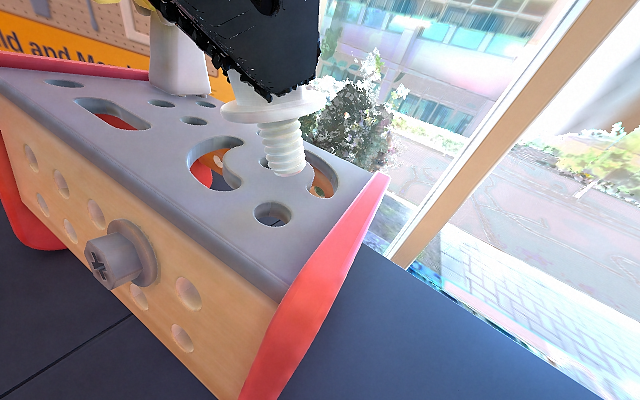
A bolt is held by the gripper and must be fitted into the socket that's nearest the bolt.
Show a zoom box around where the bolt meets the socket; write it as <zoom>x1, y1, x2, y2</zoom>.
<zoom>160, 70, 400, 310</zoom>
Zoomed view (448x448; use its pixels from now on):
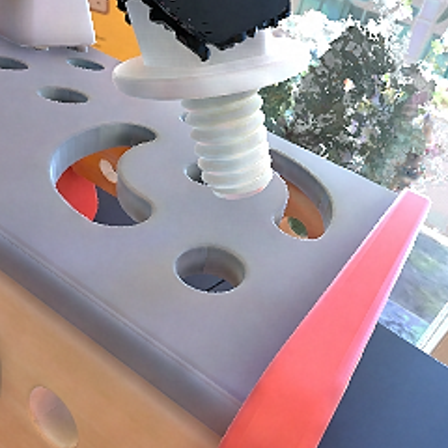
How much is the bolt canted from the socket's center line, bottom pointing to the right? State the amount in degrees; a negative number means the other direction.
+22
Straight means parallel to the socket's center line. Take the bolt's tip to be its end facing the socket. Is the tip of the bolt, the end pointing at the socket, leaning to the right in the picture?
Yes
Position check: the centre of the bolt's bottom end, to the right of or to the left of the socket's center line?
right
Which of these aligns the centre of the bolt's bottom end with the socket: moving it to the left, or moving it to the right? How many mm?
left, 3 mm
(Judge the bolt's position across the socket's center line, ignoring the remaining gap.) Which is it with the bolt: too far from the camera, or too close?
Too far from the camera, 8 mm.
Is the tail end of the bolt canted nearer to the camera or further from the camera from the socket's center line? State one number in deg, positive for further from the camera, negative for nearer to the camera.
-3
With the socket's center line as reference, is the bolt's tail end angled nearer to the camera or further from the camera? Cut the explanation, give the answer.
nearer
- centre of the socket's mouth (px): (211, 267)
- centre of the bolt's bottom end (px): (242, 185)
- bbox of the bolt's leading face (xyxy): [211, 170, 272, 201]
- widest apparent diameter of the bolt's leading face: 63 px
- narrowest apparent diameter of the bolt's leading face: 29 px
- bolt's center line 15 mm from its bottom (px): (227, 116)
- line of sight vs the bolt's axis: 63°
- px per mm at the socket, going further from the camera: 2.8
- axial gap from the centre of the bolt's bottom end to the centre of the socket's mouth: 18 mm
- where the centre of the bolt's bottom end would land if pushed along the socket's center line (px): (226, 249)
